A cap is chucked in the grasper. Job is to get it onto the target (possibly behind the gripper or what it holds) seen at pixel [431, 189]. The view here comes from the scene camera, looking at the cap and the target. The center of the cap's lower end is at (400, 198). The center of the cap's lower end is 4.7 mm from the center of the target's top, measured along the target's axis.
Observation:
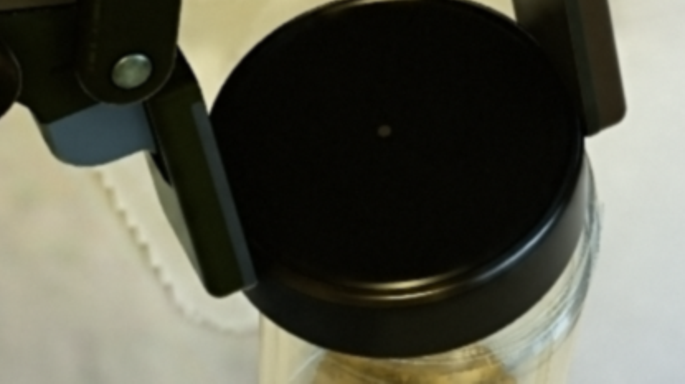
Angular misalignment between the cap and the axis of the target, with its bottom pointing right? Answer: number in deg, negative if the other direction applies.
6.1
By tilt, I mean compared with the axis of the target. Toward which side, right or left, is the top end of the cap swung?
left
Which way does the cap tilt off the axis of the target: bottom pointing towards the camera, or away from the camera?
Towards
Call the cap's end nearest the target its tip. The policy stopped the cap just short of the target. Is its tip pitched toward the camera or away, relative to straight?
Its tip is pitched toward the camera.
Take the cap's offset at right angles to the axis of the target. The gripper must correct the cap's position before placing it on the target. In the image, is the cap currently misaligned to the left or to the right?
To the left
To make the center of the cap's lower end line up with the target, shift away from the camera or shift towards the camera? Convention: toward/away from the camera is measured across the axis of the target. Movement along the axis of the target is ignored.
Away
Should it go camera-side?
No.
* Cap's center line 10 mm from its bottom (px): (393, 157)
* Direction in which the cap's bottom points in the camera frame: [0.07, 0.59, 0.81]
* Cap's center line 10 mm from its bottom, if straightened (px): (401, 165)
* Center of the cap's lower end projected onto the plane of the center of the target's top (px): (399, 213)
